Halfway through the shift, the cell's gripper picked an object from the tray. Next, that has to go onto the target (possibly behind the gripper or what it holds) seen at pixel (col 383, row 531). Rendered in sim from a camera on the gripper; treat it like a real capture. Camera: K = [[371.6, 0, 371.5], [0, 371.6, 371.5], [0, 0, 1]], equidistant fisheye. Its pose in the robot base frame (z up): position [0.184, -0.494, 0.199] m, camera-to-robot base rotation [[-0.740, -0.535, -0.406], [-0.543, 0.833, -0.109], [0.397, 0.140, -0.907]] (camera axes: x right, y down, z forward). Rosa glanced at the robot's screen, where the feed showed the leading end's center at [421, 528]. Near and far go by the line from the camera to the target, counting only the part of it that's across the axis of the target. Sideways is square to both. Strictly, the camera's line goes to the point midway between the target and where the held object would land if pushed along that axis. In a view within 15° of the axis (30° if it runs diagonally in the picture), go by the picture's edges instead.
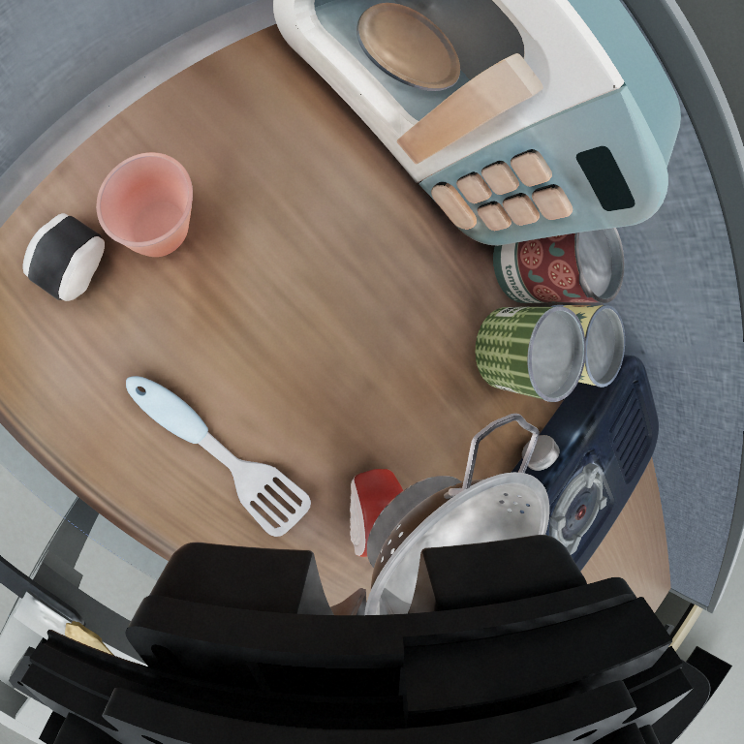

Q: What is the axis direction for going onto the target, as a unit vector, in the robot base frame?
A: [0.00, 0.00, -1.00]
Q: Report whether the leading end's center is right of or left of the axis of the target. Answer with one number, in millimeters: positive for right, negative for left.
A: +15
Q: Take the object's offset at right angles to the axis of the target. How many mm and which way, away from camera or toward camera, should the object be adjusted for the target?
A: 15 mm away from the camera.
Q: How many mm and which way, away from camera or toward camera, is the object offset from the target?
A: 15 mm toward the camera.
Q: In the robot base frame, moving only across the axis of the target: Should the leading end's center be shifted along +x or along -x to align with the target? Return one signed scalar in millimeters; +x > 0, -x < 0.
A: -10
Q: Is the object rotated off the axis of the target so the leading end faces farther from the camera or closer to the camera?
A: Closer
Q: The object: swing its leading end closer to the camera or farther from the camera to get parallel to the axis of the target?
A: Farther
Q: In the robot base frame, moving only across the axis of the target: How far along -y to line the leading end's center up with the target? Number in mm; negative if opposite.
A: -19
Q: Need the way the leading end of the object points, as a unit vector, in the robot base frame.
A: [0.11, -0.05, -0.99]
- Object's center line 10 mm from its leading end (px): [433, 540]
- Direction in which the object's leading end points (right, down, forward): [-0.45, -0.24, 0.86]
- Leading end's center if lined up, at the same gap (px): [413, 564]
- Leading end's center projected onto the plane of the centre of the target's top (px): [390, 498]
